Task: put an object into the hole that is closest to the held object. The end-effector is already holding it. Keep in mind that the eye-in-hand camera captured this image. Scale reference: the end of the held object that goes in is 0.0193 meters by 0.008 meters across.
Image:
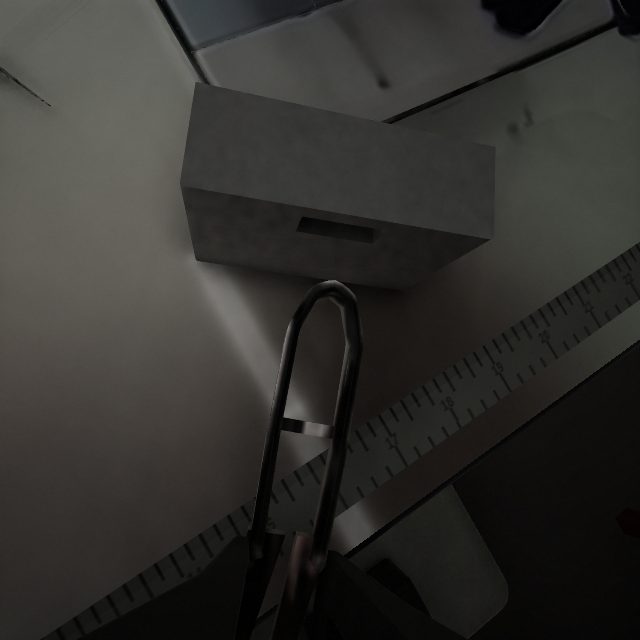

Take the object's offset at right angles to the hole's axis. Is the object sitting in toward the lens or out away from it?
out
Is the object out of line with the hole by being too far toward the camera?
No
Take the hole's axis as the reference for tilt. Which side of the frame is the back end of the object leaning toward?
Left
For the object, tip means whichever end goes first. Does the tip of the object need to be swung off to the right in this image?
No.
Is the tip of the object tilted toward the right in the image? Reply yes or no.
yes
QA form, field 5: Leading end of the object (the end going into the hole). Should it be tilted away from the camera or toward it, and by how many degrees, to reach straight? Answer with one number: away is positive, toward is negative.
-2°
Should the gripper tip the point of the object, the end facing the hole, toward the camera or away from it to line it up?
Toward the camera
